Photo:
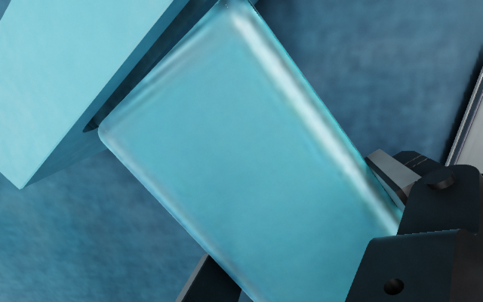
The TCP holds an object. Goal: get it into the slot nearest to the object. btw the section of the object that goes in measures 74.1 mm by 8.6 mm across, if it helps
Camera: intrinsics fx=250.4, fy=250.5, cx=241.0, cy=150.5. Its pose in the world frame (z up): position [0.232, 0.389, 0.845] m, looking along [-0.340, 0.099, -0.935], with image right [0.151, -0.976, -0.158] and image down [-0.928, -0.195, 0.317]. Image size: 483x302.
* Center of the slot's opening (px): [147, 60]
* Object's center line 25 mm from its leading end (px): [203, 121]
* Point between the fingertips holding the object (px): [295, 223]
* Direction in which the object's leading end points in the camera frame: [-0.65, -0.74, -0.18]
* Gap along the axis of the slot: 2 mm
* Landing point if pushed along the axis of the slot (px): [150, 62]
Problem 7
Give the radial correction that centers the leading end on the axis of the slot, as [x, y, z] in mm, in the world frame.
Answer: [0.4, -0.3, 2.5]
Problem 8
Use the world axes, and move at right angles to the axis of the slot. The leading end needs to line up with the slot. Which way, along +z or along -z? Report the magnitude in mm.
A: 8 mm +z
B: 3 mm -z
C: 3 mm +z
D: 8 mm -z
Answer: C
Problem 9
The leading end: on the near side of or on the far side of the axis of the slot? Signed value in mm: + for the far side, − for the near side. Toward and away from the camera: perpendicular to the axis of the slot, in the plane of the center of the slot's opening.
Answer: 3
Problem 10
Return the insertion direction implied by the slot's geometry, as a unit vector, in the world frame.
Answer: [0.63, 0.78, 0.00]
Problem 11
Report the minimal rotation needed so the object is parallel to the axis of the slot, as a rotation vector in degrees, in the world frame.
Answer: [-1, 1, 2]
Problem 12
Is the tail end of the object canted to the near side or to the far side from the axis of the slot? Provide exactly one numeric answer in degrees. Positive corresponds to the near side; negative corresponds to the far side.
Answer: -2.3
